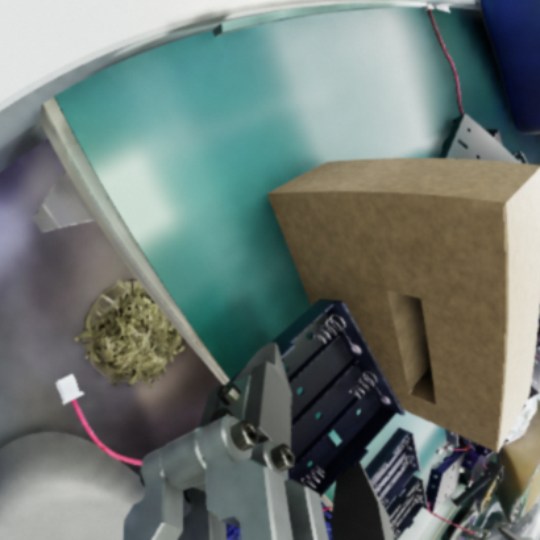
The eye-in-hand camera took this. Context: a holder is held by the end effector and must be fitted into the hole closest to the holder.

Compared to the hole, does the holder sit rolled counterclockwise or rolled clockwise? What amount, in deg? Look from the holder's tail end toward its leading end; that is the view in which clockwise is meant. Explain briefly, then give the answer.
Across its leading end, its midline runs from [332, 298] to [395, 408]
Matched to the hole, that would run from [344, 301] to [384, 402]
So it's rolled about 13° counterclockwise
Answer: Counterclockwise, 13°
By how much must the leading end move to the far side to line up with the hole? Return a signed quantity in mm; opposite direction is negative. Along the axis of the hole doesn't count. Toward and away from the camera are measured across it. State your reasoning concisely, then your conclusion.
Leading end at [367, 358], hole at [414, 353]
Gap along the axis ≈ 18.9 mm
Pushed straight in, it lands at [393, 331]
Its miss has a component of 1.4 px to the near side
Scale that way ≈ 1.28 px/mm
Offset = 1.4 / 1.28 = 1.1 mm
Answer: +1.1
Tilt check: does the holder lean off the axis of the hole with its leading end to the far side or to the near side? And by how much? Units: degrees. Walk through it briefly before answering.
If it were straight, the holder would be seen about 61° from end-on
It's seen about 67° from end-on
Its tail end leans 67 - 61 = 6° to the far side, so its leading end points to the near side
Answer: Near side, 6°
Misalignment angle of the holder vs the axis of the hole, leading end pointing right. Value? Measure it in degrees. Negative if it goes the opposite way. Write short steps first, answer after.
Leading end at [367, 358]
30 mm back along its center line: [318, 409]
If it were straight, that would be at [320, 408]
The difference has a component of 1.3 px left
At about 2.57 px/mm, that's 1.3 / 2.57 = 0.5 mm
Its tail end leans asin(0.5 / 30) = 1° that way, so its leading end points right
Answer: +1
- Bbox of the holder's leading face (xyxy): [321, 297, 407, 412]
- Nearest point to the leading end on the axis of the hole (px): [390, 381]
